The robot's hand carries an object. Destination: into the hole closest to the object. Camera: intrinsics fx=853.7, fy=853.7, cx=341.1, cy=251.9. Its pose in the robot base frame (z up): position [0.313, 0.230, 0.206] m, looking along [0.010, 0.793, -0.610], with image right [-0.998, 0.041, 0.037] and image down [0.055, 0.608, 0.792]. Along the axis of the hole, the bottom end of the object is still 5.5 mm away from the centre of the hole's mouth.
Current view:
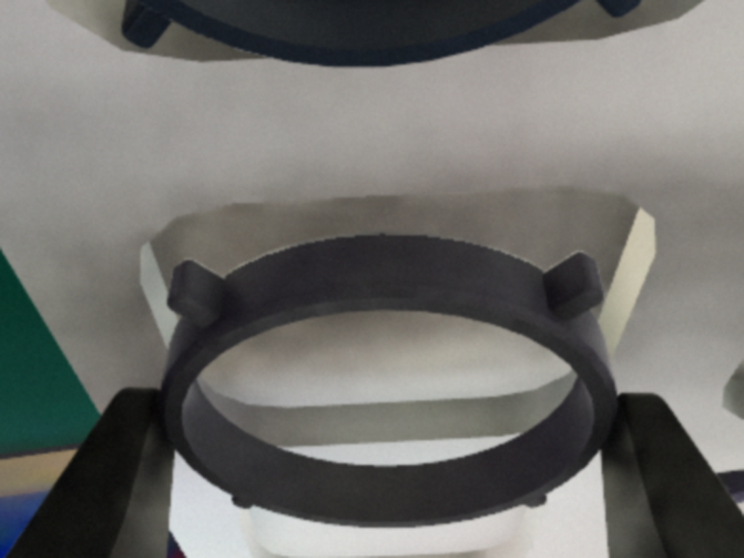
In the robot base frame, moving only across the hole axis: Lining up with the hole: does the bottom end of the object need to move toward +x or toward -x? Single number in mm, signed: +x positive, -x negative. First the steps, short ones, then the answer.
Move to the right ≈ 1.4 mm, along [-1.00, -0.05, 0.00]
Move away from the viewer ≈ 3.0 mm, along [-0.05, 1.00, 0.00]
x: 1.4 × -1.0 + 3.0 × -0.05 = -1.5 mm
Final answer: -1.5
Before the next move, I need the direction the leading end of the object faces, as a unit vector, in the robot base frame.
[-0.05, 0.07, -1.00]
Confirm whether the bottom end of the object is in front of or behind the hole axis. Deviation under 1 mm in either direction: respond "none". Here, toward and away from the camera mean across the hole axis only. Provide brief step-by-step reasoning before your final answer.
Leading end at (384, 373), hole at (395, 343)
Gap along the axis ≈ 5.5 mm
Pushed straight in, it lands at (381, 330)
Its miss has a component of 14.0 px toward the viewer
Scale that way ≈ 4.65 px/mm
Offset = 14.0 / 4.65 = 3.0 mm
Final answer: in front
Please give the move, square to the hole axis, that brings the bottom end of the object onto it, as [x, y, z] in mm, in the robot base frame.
[-1.6, 2.9, 0.0]
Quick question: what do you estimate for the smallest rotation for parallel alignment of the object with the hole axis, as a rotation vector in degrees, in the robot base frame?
[-4, -3, 0]
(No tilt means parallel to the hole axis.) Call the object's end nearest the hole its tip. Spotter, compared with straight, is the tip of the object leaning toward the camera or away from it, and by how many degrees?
Away from the camera, 4°
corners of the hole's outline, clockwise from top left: (109, 206), (688, 174), (582, 432), (206, 452)
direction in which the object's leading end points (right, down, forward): [0.02, -0.75, 0.67]
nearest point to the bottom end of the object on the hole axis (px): (398, 385)
